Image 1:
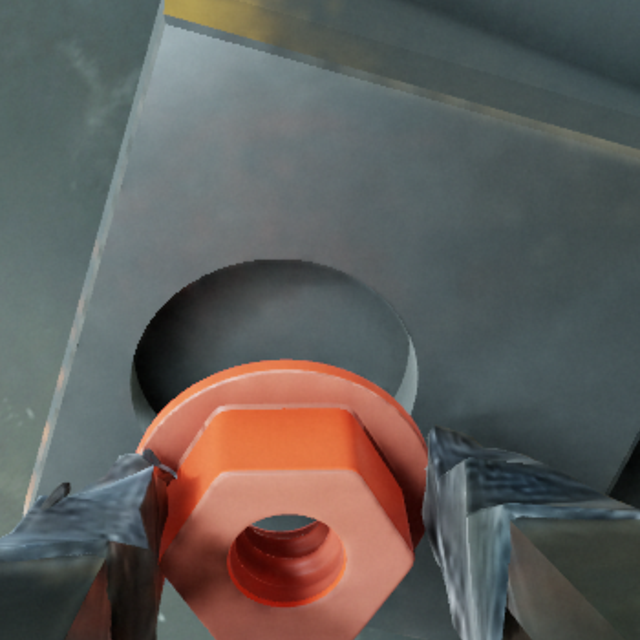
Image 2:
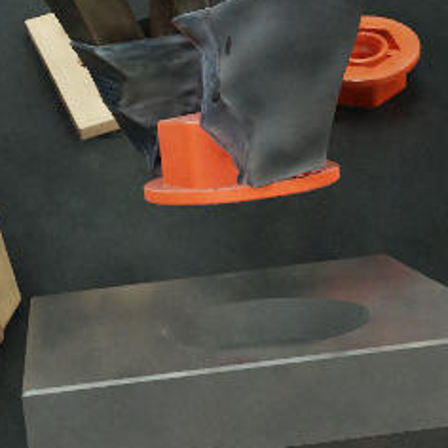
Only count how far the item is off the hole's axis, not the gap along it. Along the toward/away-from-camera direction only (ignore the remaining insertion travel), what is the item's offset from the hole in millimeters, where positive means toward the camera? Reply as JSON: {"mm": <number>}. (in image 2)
{"mm": 1.4}
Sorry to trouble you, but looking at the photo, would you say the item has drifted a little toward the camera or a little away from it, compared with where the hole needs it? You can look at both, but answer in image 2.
toward
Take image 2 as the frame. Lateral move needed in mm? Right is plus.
2.0 mm
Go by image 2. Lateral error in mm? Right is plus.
-2.0 mm
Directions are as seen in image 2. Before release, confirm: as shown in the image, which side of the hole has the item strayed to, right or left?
Left
